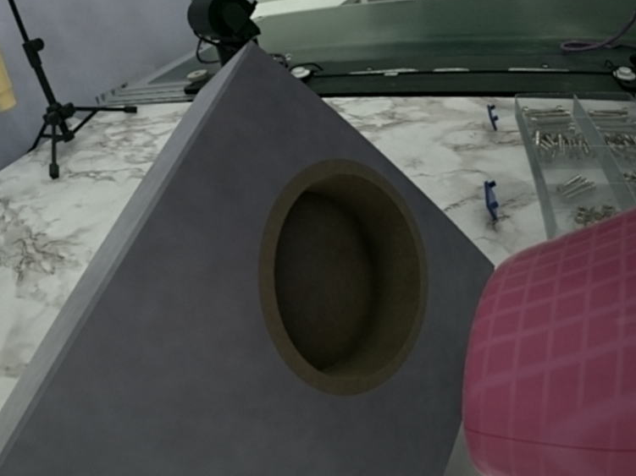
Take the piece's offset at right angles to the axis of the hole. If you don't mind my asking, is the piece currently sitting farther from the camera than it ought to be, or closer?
farther
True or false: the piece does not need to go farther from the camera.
True
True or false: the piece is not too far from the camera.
False
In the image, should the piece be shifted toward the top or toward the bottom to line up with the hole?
Toward the top
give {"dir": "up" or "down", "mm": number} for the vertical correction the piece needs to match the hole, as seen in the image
{"dir": "up", "mm": 19.4}
